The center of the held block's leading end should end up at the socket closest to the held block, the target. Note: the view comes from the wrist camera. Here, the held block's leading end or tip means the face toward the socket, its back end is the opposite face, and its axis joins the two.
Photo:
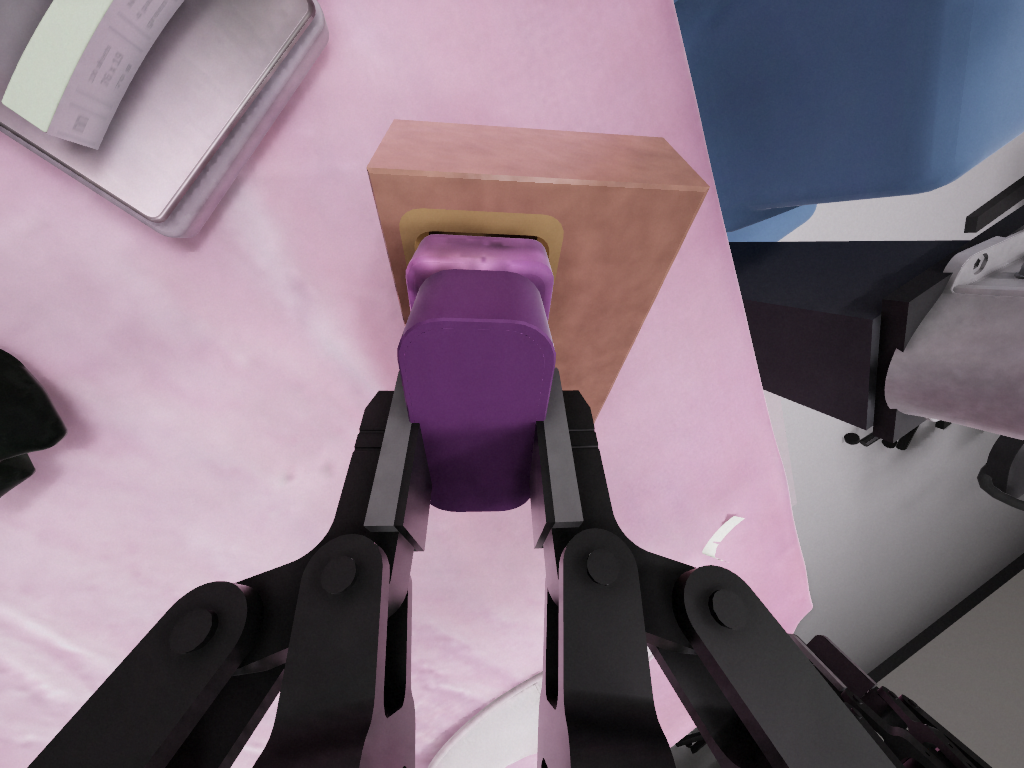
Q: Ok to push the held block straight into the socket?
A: Not yet. Tilt the held block's back end 11.7° away from the camera, pivoting on its leading end. Shift the held block 3 mm away from the camera. Then slide it straight in.

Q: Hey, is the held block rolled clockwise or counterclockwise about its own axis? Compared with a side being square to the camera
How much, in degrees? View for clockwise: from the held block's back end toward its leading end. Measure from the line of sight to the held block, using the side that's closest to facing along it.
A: counterclockwise, 0.9°

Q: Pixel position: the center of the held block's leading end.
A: [483, 341]

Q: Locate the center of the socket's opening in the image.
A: [482, 329]

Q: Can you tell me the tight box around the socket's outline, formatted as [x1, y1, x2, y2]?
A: [411, 230, 552, 390]

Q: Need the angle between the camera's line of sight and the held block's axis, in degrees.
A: 32.9°

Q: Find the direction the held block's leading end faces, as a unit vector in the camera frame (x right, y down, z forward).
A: [-0.05, -0.64, 0.76]

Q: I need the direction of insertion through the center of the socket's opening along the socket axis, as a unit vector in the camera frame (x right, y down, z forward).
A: [-0.04, -0.79, 0.62]

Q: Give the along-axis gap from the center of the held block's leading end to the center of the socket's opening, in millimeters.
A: 9 mm

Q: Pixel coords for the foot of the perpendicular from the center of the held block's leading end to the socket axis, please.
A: [482, 348]

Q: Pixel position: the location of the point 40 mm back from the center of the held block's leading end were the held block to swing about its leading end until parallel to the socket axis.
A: [481, 460]

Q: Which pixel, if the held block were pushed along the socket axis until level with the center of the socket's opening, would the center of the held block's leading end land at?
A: [483, 322]
